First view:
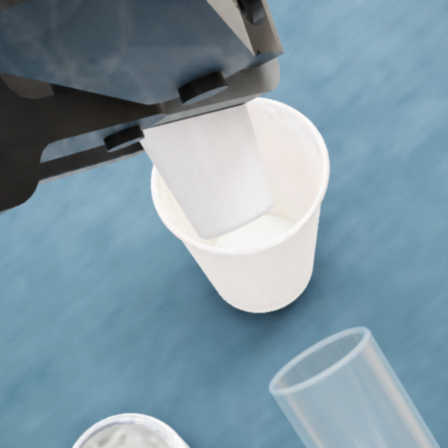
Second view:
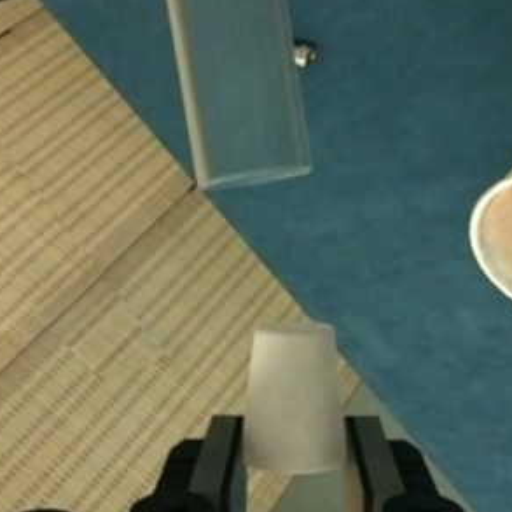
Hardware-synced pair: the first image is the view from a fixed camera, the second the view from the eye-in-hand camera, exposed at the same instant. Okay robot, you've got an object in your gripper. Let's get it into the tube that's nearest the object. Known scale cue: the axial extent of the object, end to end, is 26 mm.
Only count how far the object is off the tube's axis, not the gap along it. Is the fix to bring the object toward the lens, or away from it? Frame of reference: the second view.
Toward the lens, 4.9 mm.

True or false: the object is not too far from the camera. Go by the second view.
False

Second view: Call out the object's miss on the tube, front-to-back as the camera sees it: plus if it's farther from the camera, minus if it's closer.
+4.9 mm

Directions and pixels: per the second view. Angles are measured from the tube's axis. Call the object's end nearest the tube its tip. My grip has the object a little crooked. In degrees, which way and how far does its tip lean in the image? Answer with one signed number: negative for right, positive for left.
-9.6°

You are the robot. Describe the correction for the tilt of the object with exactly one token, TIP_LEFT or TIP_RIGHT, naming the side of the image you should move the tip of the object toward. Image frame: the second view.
TIP_LEFT

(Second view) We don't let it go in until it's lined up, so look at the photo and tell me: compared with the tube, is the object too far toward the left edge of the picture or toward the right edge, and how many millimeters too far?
Toward the right edge, 2.9 mm
